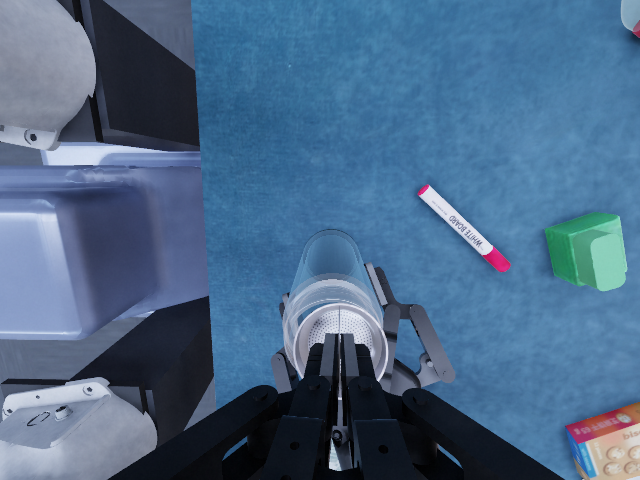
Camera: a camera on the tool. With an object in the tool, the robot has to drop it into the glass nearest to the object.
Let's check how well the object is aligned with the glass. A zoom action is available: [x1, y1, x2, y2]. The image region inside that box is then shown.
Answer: [220, 250, 410, 440]
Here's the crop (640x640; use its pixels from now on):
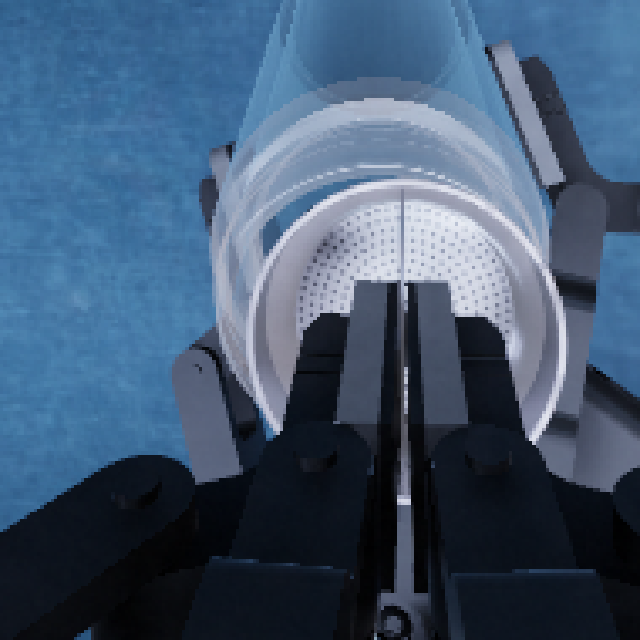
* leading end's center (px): (404, 312)
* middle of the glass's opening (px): (380, 315)
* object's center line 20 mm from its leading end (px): (405, 352)
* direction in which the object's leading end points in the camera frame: [0.06, 0.05, 1.00]
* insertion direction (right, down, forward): [0.03, -0.23, 0.97]
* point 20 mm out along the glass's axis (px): (382, 386)
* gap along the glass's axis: 9.2 mm
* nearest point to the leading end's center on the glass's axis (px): (381, 345)
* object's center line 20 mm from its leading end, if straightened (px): (409, 387)
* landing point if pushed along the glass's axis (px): (402, 282)
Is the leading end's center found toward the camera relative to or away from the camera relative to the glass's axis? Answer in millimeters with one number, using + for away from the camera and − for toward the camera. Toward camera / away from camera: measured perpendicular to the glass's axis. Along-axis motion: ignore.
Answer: -6.5
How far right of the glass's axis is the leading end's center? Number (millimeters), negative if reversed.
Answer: 4.2
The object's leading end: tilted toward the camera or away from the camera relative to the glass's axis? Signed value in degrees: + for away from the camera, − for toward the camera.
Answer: 16
